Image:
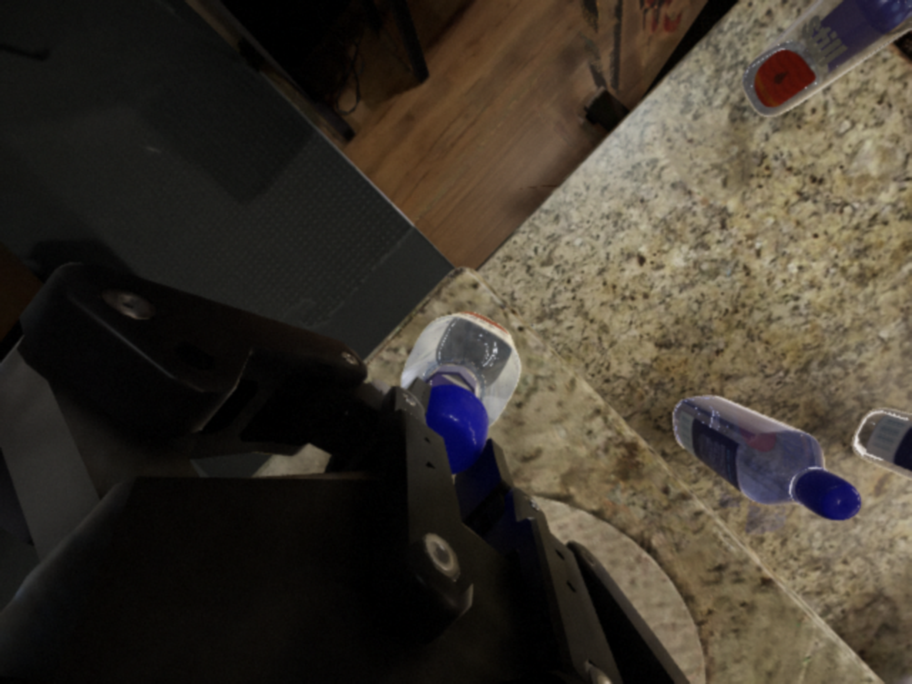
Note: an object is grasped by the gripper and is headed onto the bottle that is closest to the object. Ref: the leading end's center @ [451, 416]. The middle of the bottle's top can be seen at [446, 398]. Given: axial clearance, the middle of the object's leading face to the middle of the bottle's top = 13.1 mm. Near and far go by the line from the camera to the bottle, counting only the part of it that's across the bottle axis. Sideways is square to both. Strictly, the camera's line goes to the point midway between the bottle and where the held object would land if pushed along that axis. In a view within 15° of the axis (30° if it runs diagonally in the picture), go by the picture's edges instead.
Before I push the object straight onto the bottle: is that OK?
Not yet. Tilt the object's tail end 16° toward the viewer, pivoting on its leading end. Move the object 0.5 cm to the left and 0.2 cm toward the viewer. Then push it straight on.

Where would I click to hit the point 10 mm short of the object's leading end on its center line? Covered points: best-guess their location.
[445, 430]

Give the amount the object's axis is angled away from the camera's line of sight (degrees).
35°

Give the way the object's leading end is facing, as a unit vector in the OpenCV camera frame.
[0.21, -0.35, 0.91]

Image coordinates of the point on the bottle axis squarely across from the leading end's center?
[442, 407]

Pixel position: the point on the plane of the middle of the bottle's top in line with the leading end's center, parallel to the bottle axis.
[455, 407]
